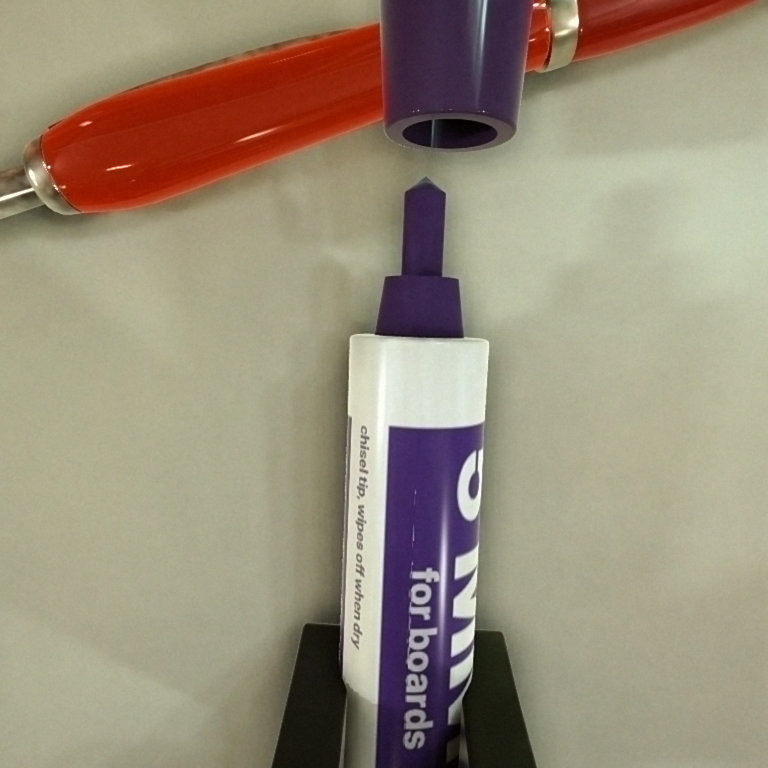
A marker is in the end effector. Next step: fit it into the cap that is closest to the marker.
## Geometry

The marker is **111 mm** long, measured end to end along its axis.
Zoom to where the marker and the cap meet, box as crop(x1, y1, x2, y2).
crop(160, 70, 550, 460)
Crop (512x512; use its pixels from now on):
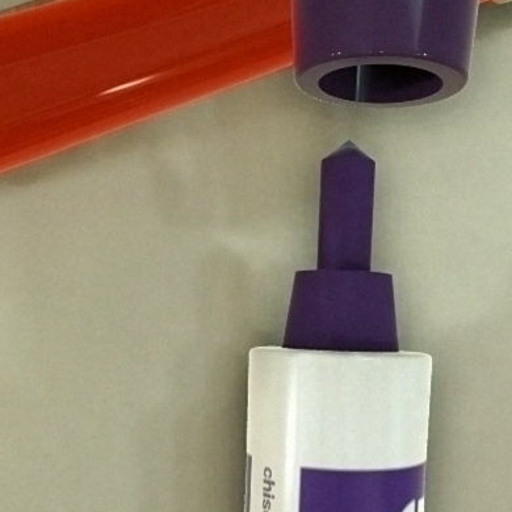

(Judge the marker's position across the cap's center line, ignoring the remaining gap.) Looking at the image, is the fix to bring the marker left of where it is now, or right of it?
The fix is to bring it right.
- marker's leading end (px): (349, 139)
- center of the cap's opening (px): (380, 85)
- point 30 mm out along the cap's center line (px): (364, 415)
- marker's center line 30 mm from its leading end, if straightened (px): (335, 465)
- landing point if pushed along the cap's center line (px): (351, 83)
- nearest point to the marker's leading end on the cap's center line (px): (377, 141)
